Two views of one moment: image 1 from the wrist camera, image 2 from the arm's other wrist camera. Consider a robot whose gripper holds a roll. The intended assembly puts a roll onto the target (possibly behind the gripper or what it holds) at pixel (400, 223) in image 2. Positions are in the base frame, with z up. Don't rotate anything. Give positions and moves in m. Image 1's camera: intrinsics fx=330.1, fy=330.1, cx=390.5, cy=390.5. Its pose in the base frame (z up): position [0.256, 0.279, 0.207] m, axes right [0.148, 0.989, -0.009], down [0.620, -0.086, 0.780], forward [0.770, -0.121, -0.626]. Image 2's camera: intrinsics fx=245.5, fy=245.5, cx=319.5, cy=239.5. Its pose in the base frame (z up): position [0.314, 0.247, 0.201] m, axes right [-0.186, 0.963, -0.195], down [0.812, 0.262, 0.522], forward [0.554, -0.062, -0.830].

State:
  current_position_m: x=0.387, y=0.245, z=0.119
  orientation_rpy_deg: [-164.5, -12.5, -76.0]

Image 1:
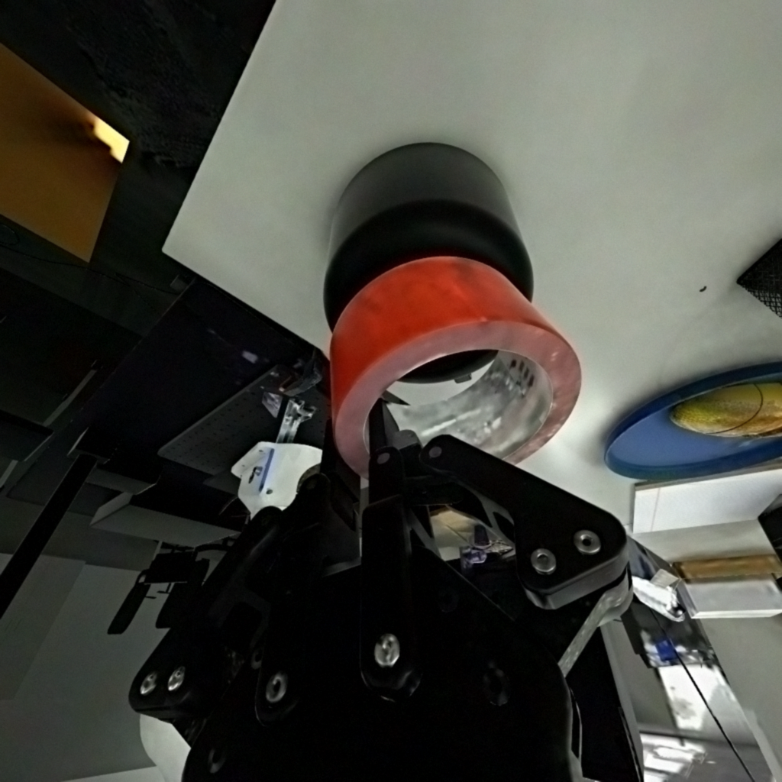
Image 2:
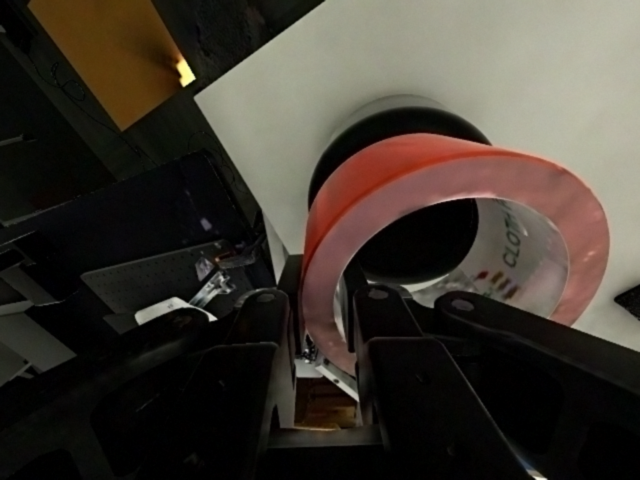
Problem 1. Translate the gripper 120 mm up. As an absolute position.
x=0.387, y=0.245, z=0.239
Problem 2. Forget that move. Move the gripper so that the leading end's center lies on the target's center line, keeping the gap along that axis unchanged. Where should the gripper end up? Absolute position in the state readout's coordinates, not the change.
x=0.389, y=0.246, z=0.119
